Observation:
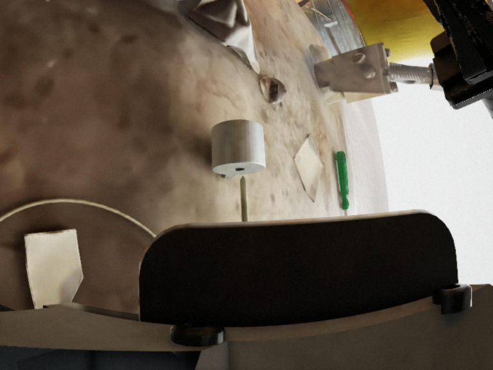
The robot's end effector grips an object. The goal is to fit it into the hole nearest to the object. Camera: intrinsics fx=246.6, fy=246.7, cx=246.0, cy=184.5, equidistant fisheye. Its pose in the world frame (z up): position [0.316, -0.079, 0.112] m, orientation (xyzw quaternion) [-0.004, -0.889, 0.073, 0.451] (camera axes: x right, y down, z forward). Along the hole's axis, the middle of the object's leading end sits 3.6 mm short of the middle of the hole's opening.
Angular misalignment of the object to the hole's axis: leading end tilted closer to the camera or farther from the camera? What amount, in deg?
8 deg farther
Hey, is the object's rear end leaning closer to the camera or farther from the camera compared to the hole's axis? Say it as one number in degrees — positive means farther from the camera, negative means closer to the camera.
-8
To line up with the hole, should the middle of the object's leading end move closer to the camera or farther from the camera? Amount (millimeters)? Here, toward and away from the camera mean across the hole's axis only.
Can't tell exactly from this view: somewhere between 9.0 mm closer and 2.0 mm farther. I'd look again from closer, or from another side.
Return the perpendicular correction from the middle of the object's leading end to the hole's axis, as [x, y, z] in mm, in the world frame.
[1.5, -0.1, -1.7]
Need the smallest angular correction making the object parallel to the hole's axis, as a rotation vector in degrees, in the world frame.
[-5, 0, 6]
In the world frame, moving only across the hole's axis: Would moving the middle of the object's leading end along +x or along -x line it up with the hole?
+x
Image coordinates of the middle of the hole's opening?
(238, 169)
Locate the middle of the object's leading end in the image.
(243, 175)
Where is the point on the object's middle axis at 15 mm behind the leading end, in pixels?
(244, 200)
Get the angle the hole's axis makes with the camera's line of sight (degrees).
77
